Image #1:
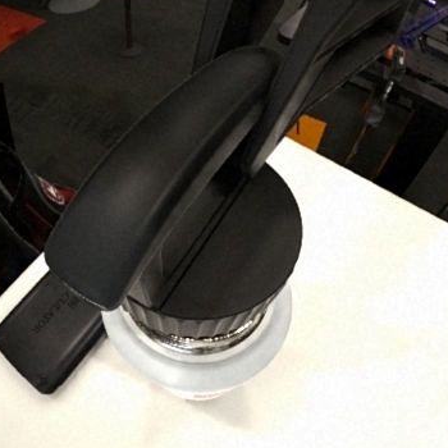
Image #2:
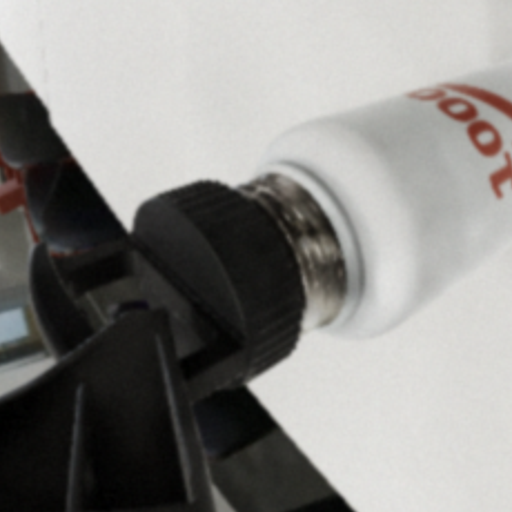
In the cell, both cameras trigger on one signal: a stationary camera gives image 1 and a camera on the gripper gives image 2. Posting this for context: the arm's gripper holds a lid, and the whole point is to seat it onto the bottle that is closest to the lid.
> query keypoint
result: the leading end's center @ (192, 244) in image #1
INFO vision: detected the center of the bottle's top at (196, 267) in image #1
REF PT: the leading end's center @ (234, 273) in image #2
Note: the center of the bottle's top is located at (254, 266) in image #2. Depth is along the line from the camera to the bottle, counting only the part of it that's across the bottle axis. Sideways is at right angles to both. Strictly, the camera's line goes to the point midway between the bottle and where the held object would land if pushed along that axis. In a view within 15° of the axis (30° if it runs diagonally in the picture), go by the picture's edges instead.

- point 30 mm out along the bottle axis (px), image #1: (197, 230)
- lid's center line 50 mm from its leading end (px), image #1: (203, 145)
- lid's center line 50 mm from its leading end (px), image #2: (102, 332)
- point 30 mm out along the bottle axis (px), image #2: (181, 296)
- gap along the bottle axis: 10.7 mm
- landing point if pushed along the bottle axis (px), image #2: (260, 262)
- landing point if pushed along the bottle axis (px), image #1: (192, 256)
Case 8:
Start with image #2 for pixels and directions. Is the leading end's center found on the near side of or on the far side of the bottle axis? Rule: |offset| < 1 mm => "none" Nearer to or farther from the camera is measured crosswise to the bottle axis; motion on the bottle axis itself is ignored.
near side
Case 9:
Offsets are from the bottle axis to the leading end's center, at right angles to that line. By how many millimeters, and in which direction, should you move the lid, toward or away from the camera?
4.7 mm away from the camera
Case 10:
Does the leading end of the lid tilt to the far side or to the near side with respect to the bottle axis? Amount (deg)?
far side, 3°
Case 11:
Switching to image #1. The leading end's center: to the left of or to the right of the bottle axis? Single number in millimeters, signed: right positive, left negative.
-1.7
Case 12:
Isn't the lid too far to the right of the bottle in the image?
No
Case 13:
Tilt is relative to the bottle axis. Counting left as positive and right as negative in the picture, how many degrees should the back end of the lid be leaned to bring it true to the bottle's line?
2°
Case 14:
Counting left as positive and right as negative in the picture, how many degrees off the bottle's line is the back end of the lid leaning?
-2°
